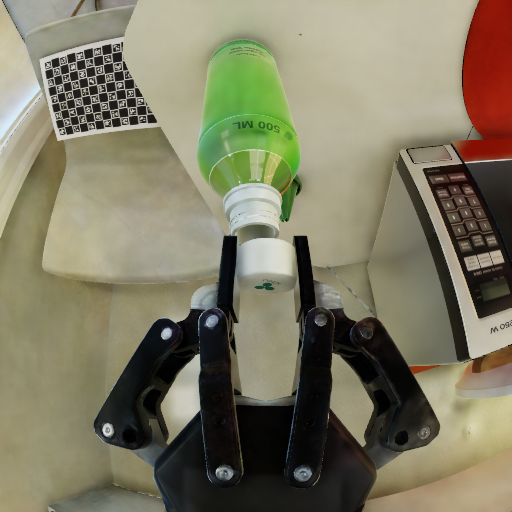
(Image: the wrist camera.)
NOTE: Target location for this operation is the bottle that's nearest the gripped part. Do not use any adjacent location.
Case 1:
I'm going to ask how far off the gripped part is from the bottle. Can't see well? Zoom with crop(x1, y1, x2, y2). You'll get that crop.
crop(230, 190, 340, 300)
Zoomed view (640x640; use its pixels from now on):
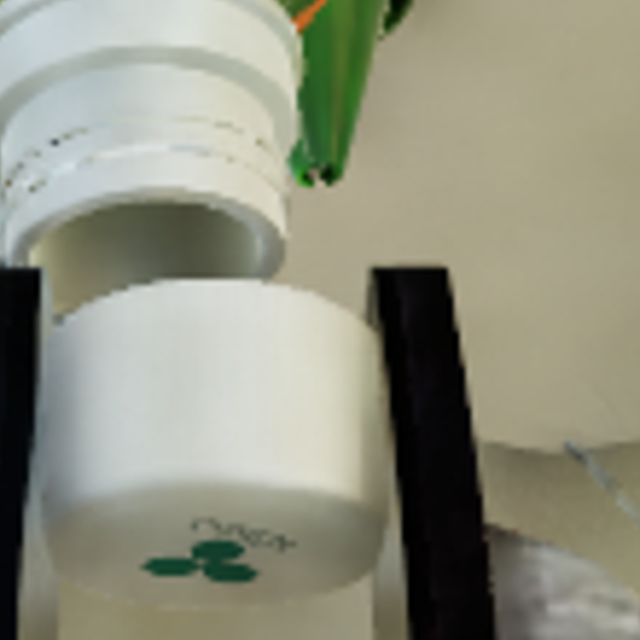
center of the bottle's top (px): (146, 264)
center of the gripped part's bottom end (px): (213, 364)
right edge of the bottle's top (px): (288, 252)
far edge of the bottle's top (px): (154, 329)
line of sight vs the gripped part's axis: 61°
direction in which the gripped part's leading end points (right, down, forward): [0.02, -0.88, 0.47]
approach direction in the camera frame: [-0.07, -0.90, 0.43]
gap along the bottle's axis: 10.1 mm
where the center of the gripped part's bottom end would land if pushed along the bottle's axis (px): (203, 261)
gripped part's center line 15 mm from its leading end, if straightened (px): (229, 530)
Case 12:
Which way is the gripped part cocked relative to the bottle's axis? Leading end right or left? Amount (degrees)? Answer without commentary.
right, 5°
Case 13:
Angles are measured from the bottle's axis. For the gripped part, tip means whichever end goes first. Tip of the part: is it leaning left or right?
Right.
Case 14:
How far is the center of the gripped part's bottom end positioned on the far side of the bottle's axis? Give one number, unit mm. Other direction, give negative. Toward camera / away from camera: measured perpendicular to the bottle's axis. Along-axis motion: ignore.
0.3
